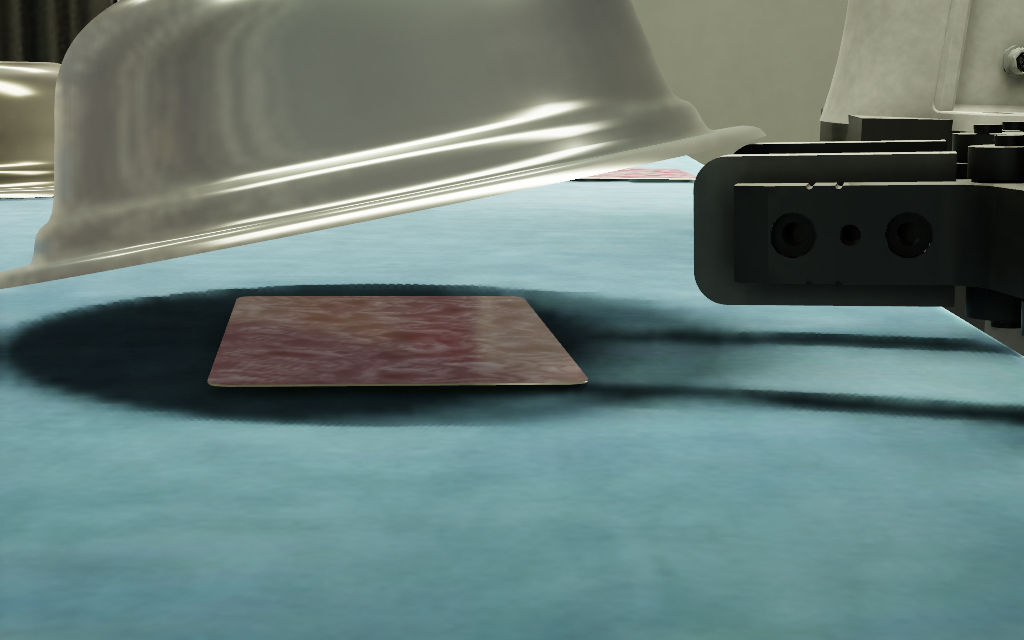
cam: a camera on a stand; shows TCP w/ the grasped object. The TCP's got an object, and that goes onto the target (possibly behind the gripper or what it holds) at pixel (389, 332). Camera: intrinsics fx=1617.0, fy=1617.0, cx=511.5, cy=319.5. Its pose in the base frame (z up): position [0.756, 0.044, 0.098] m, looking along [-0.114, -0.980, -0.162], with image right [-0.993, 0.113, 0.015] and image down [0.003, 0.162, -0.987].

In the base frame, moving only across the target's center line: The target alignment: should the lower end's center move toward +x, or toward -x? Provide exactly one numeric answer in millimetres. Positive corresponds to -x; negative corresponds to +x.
2
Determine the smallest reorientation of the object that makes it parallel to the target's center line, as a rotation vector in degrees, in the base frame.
[-5, -11, 0]
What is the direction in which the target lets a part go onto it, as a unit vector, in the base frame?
[0.00, 0.00, -1.00]
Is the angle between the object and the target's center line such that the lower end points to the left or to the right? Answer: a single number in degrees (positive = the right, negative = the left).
12
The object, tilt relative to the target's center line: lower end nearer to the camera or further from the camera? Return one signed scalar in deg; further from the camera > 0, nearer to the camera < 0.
-4
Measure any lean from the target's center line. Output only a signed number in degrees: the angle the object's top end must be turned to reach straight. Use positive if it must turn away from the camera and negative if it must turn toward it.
-4
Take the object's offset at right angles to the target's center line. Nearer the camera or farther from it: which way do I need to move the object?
Nearer the camera.
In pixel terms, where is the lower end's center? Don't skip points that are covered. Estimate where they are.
x=378, y=210
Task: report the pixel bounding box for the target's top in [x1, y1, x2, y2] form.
[202, 295, 594, 385]
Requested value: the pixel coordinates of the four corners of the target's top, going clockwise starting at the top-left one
x=235, y=295, x=524, y=295, x=594, y=382, x=202, y=385
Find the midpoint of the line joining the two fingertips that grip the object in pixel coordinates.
x=748, y=216
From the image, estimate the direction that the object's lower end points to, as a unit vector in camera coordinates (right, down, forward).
[0.19, 0.98, 0.10]
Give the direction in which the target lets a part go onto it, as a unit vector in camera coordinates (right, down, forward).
[-0.02, 0.99, 0.16]
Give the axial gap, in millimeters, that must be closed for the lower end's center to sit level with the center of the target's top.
21 mm
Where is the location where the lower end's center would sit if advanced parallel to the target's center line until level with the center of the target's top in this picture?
x=377, y=326
